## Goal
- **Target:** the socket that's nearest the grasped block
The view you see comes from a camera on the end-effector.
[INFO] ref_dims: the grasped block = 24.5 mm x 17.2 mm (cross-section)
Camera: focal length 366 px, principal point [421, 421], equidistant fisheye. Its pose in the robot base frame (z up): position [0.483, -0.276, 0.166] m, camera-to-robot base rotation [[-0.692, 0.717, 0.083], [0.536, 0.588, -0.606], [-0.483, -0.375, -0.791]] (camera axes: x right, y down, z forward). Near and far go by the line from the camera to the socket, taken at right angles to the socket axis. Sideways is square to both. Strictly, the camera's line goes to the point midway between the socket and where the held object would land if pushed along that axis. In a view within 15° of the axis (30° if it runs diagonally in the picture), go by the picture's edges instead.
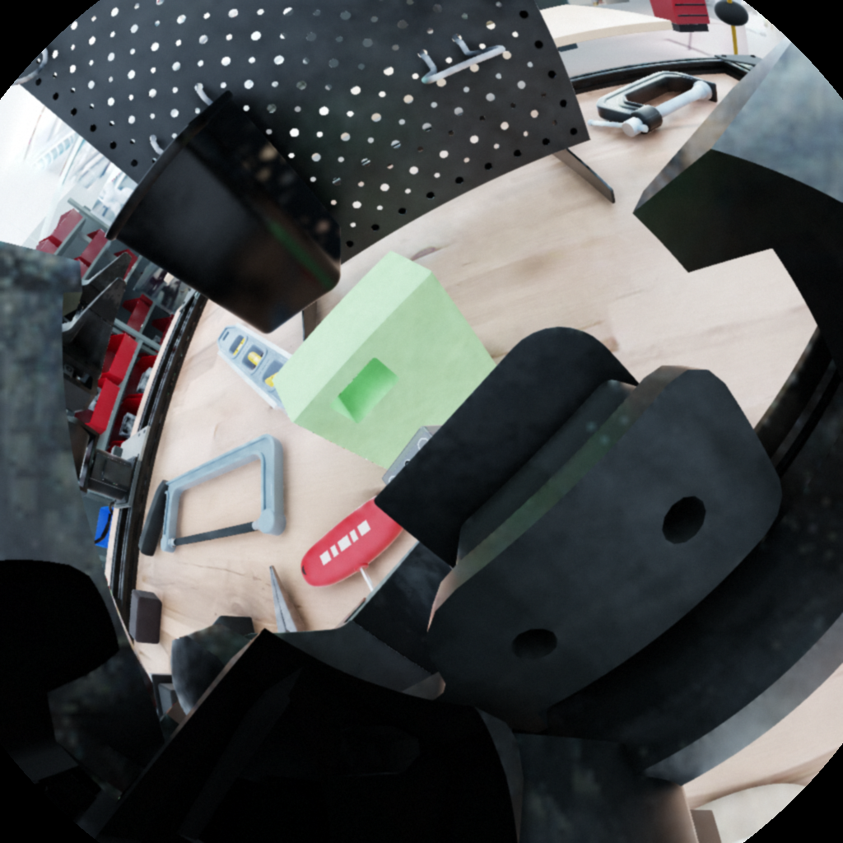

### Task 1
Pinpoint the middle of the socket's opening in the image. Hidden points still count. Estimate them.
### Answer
[365, 391]
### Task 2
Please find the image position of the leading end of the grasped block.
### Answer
[415, 450]
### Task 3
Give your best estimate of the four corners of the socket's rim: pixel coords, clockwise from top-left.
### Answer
[374, 356], [400, 378], [358, 424], [328, 406]
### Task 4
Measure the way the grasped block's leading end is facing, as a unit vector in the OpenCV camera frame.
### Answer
[-0.60, -0.69, 0.41]
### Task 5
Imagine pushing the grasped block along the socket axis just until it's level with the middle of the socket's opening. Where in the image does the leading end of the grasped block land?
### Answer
[366, 390]
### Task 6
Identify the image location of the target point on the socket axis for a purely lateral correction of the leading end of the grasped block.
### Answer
[414, 451]
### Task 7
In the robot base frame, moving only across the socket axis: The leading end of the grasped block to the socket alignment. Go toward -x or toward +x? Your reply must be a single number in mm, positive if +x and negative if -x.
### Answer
0
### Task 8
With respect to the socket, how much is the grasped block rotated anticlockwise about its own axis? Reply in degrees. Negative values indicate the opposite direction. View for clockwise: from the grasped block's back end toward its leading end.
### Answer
20
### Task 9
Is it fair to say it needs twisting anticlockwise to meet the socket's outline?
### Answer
No
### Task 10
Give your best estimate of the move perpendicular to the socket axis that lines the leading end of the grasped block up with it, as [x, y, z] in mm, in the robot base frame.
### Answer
[0.5, 0.0, -0.3]
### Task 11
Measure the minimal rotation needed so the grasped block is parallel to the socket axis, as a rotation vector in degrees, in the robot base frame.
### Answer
[13, 0, 2]
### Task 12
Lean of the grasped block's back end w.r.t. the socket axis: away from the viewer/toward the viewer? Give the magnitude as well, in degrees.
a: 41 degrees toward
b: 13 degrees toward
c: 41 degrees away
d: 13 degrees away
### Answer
d
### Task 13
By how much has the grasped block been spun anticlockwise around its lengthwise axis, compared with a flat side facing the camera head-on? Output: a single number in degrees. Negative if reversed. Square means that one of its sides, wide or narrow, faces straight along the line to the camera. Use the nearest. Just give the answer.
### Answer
31
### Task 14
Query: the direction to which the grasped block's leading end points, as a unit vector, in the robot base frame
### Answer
[-0.04, -0.97, 0.22]
